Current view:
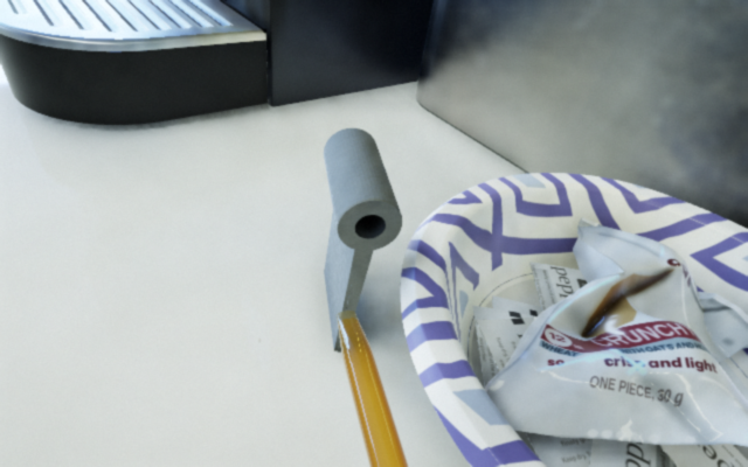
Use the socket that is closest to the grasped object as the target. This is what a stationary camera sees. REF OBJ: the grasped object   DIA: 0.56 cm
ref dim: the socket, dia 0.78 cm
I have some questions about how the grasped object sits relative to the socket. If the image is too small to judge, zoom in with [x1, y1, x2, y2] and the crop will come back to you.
[180, 167, 480, 467]
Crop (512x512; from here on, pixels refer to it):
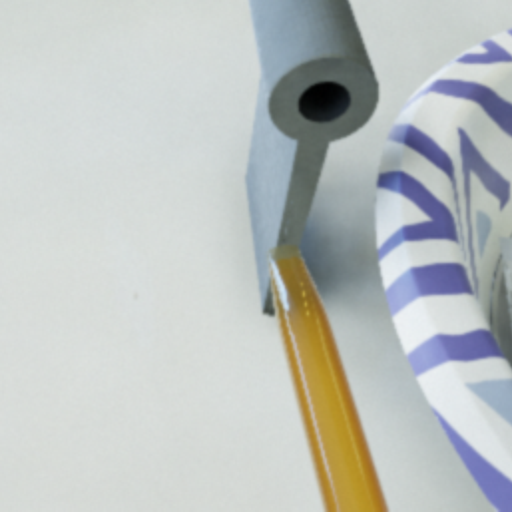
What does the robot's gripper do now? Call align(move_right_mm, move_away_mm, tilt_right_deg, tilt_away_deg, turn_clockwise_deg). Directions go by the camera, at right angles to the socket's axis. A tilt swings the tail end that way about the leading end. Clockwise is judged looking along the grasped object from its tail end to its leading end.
align(9.3, 3.0, -5, -1, 0)
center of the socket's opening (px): [324, 102]
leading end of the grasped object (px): [282, 250]
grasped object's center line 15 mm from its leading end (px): [314, 363]
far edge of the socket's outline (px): [327, 121]
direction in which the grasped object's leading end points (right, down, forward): [-0.26, -0.65, 0.72]
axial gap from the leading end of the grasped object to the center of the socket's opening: 27.4 mm
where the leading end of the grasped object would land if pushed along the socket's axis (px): [257, 100]
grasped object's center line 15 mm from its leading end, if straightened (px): [301, 365]
